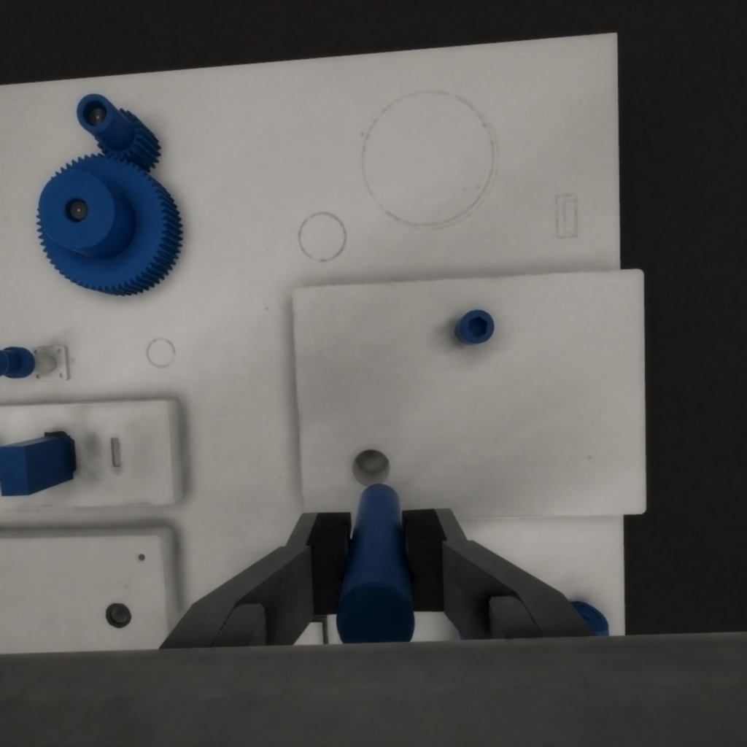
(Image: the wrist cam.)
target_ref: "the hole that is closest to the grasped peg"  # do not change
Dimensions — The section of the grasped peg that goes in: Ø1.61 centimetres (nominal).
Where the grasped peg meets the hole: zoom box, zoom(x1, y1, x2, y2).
zoom(250, 400, 540, 690)
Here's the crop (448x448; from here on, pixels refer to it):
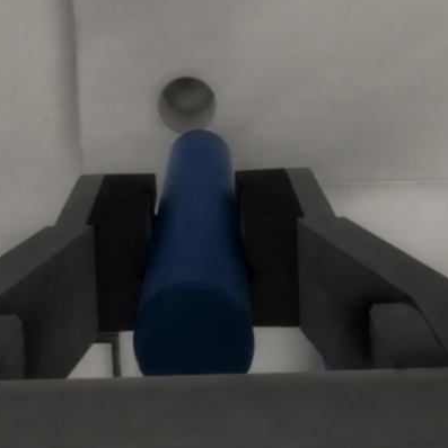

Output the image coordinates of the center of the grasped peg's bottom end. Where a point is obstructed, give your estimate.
(200, 160)

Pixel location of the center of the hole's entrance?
(187, 105)

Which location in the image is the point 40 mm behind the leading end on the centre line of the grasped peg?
(196, 283)

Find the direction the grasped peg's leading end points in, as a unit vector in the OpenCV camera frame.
[0.04, 0.01, 1.00]

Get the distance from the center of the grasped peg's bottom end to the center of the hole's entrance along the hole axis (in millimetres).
14.8 mm

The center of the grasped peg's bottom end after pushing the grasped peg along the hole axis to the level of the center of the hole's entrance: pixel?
(200, 133)

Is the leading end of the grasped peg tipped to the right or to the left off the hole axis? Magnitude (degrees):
0°

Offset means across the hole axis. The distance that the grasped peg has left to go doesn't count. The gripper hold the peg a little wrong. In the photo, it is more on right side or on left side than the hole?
Right side

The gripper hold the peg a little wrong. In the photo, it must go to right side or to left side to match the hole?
Left side

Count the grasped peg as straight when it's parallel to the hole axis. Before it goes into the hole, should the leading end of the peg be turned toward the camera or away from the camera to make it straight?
toward

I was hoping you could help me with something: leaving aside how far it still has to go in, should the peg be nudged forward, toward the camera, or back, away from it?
forward

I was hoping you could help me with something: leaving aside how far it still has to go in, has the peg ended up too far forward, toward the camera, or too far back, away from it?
back

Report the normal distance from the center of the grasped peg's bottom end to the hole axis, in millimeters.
9.0 mm

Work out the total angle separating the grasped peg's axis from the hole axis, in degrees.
3°
